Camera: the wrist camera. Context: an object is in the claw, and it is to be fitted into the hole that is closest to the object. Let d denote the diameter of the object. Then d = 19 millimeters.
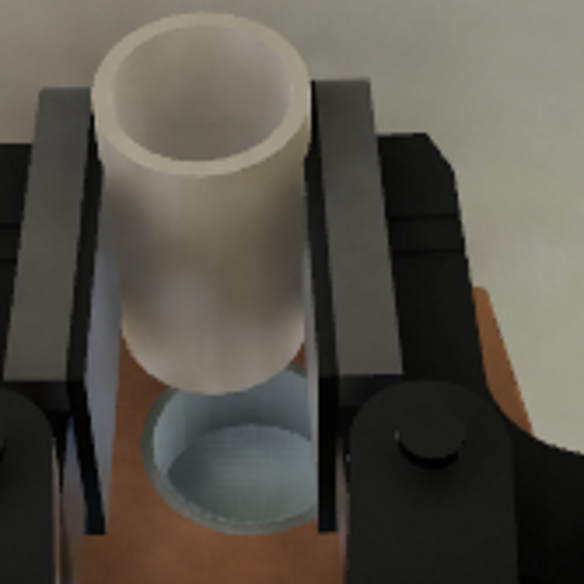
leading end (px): [214, 313]
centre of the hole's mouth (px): [250, 441]
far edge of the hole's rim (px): [246, 364]
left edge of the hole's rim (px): [152, 445]
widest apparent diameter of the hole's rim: 196 px
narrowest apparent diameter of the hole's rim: 160 px
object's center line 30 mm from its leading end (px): [202, 121]
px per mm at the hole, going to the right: 9.5
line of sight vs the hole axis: 36°
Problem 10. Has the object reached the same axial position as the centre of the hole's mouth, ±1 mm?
no
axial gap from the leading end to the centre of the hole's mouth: 14.9 mm
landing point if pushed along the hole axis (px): [219, 403]
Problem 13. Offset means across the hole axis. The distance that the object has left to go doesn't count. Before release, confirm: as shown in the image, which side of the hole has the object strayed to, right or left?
Left
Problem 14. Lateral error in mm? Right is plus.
-3.1 mm
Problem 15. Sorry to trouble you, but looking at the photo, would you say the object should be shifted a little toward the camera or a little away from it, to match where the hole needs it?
toward
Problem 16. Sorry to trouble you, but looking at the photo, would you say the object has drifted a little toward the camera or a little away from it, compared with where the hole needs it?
away
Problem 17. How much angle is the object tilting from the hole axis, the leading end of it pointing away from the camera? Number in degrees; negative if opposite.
5
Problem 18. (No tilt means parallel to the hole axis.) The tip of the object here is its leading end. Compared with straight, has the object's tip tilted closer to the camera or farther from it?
Farther from the camera.
